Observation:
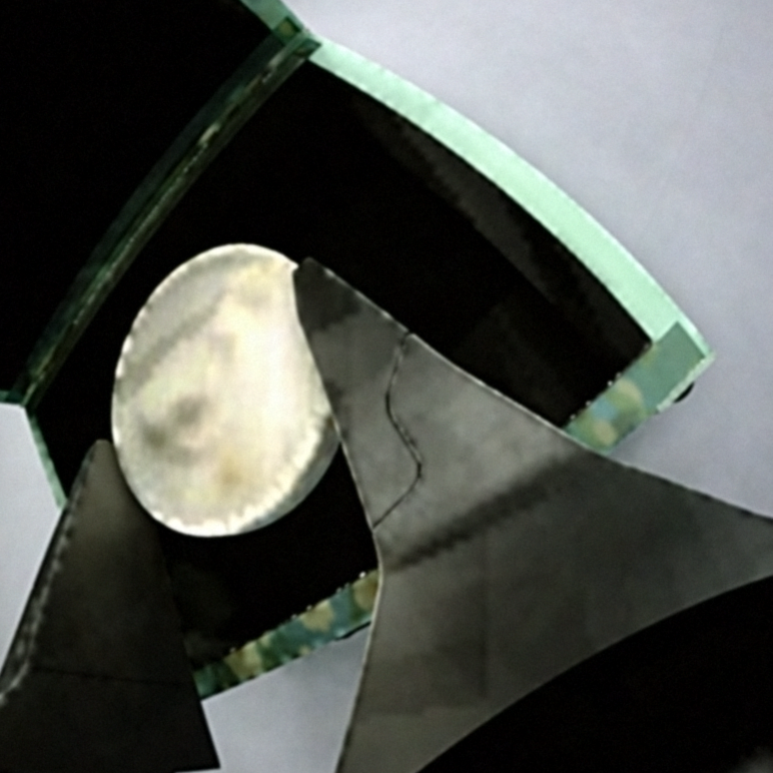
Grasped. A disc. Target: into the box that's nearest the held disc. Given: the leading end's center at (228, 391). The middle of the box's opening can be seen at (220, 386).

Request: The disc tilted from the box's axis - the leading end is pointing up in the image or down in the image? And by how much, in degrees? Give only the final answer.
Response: 5.1° down

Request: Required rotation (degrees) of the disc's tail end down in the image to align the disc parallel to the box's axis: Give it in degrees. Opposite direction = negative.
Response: 5.1

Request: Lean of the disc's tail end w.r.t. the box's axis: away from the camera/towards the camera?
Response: Away

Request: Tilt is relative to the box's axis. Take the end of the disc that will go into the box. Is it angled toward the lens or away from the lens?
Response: Toward the lens

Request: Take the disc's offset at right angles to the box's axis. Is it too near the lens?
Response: Yes

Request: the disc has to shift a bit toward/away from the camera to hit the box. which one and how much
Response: away, 9.2 mm

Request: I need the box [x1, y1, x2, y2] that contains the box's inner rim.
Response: [35, 58, 654, 689]

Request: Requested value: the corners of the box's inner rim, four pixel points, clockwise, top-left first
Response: (307, 58), (654, 343), (155, 689), (35, 410)

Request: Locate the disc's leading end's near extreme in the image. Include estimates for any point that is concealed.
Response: (352, 408)

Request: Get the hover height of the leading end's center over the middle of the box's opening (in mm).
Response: 8.4

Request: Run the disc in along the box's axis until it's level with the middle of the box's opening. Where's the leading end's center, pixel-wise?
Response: (252, 394)
